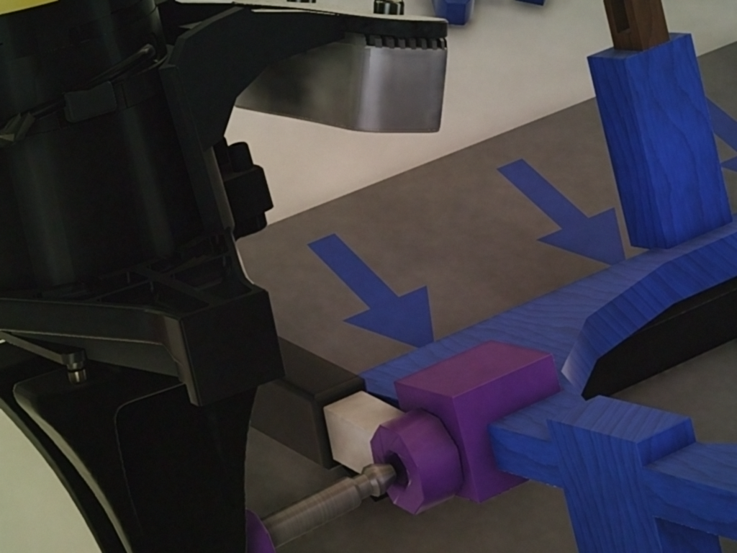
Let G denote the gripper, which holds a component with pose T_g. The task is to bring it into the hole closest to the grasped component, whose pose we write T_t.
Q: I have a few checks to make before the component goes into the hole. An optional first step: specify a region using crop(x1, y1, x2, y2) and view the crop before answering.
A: crop(270, 393, 430, 553)
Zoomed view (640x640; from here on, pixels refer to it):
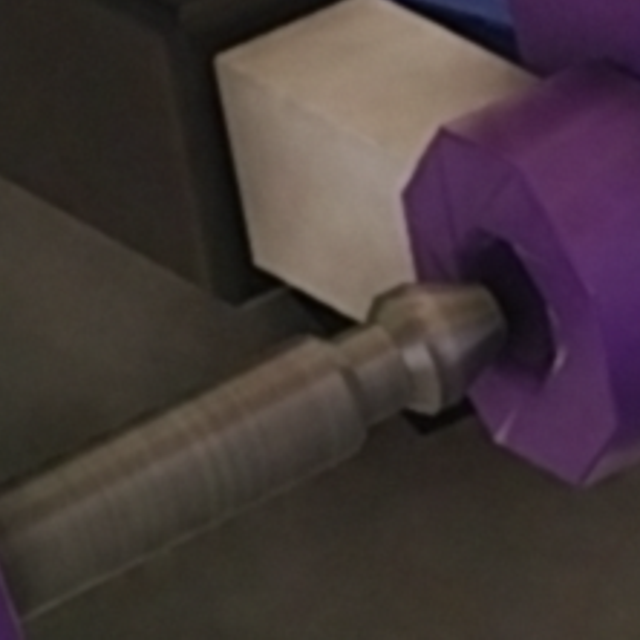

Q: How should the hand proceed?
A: Swing the component's tail end 6.1 degrees toward the viewer, pivoting on its leading end. Then push it straight in.

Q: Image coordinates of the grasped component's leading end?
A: (491, 311)

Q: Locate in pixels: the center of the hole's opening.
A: (507, 306)

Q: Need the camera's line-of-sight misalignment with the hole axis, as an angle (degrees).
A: 64.7 degrees

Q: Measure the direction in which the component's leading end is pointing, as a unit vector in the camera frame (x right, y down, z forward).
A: [0.85, -0.40, 0.35]

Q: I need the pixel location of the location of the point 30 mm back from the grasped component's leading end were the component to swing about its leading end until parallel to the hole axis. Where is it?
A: (83, 509)

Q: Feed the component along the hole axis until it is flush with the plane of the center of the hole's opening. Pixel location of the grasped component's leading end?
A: (506, 304)
